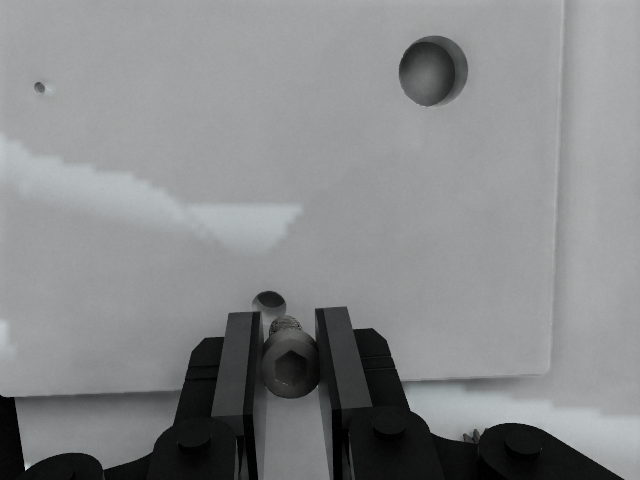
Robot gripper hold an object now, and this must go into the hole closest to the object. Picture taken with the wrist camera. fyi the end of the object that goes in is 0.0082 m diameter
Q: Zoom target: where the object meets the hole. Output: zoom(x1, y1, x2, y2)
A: zoom(210, 290, 340, 420)
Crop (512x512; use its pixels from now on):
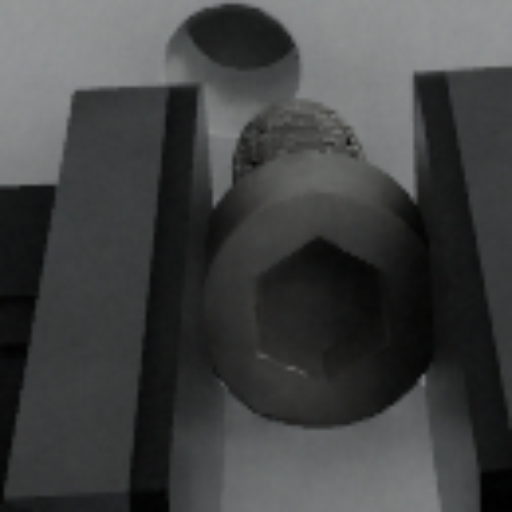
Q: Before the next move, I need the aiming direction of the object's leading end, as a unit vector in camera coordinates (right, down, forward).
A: [-0.10, -0.13, 0.99]
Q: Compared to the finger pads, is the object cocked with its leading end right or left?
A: Left
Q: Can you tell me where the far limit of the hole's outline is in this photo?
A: (220, 133)
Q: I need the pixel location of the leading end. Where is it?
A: (298, 164)
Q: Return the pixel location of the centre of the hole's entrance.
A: (231, 70)
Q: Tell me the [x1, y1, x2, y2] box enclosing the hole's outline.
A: [163, 5, 298, 134]
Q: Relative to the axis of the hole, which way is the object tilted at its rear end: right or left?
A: Right
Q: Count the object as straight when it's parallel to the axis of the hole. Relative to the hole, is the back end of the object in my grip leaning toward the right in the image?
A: Yes
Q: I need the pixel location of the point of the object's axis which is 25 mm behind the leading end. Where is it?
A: (319, 292)
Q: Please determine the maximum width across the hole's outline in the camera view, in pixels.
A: 135 px
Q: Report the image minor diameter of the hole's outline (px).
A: 126 px
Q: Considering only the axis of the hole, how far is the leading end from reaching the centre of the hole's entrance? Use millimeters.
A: 11.8 mm
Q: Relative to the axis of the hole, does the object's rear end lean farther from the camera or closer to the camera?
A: Closer
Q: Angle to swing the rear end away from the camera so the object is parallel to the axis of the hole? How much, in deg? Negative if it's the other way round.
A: 6
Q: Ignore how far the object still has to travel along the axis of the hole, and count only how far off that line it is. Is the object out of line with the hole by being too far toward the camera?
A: No
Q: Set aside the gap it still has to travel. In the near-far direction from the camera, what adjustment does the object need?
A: Move it nearer the camera.
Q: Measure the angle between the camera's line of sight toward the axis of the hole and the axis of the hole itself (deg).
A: 19°
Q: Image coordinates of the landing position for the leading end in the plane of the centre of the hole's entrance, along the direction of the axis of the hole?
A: (306, 102)
